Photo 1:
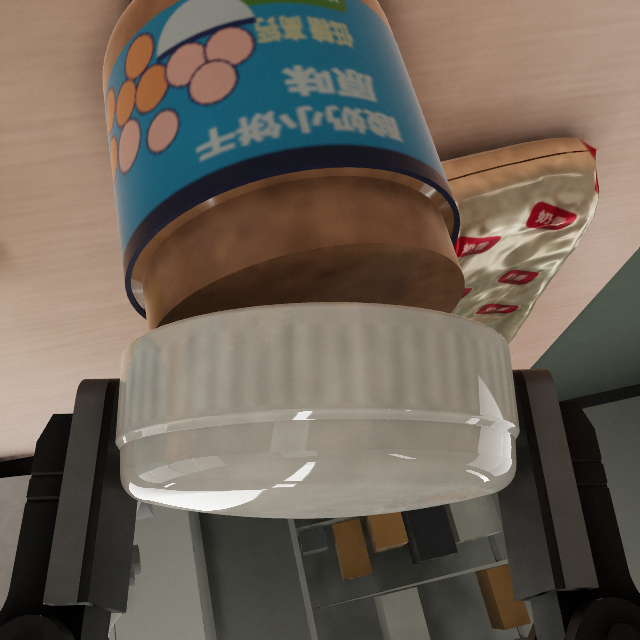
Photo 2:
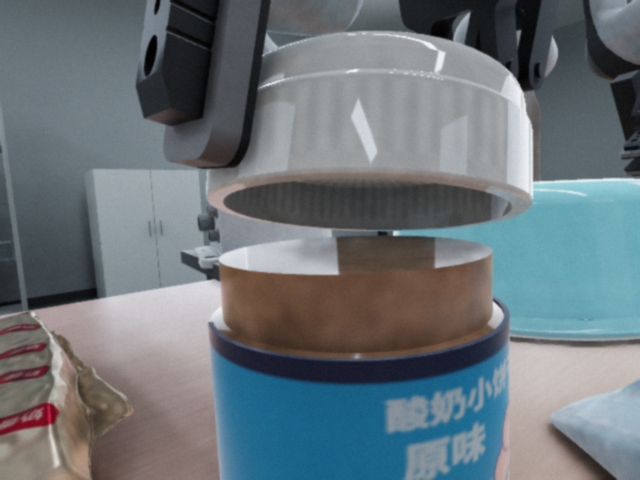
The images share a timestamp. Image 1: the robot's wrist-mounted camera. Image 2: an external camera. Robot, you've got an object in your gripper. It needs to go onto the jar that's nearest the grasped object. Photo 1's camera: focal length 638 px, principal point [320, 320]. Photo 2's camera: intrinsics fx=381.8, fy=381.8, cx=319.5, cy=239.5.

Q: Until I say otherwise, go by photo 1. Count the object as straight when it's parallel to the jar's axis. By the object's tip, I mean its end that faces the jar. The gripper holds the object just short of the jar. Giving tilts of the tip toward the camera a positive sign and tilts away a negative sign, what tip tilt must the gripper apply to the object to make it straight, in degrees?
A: -5°

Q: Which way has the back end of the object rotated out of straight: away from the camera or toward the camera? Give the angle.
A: Away from the camera, 5°

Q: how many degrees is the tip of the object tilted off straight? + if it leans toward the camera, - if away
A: +5°

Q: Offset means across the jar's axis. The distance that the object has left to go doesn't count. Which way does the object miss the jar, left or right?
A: left

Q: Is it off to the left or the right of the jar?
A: left

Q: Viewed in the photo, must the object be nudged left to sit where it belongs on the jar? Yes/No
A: No

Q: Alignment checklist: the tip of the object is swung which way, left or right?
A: right

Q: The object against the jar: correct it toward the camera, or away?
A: away

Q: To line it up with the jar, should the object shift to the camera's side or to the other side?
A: the other side
